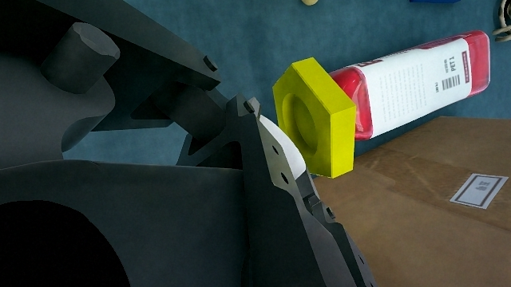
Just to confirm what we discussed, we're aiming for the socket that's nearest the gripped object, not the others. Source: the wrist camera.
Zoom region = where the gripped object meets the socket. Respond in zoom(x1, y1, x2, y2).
zoom(230, 90, 400, 260)
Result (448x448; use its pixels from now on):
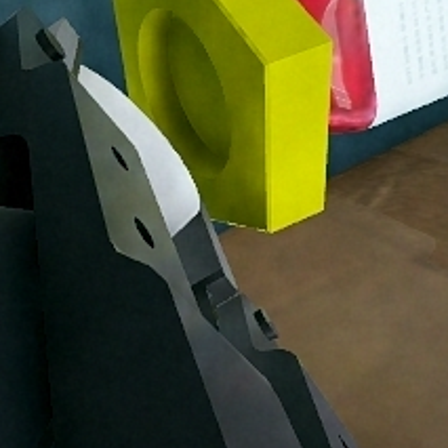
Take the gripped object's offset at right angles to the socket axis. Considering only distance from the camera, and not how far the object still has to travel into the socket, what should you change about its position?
Move it farther from the camera
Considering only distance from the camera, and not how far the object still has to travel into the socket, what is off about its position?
It is too close to the camera
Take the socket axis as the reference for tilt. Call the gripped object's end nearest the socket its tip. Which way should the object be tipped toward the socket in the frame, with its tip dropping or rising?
dropping
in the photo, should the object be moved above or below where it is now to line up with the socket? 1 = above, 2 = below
1
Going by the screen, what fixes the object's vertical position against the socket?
Bring it higher
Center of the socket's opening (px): (178, 95)
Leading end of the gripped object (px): (124, 140)
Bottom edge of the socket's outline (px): (209, 177)
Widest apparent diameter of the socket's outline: 178 px
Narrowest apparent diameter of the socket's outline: 75 px
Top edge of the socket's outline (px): (148, 12)
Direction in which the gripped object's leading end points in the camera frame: [0.73, -0.65, 0.20]
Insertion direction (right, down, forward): [0.92, -0.34, 0.19]
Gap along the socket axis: 21 mm
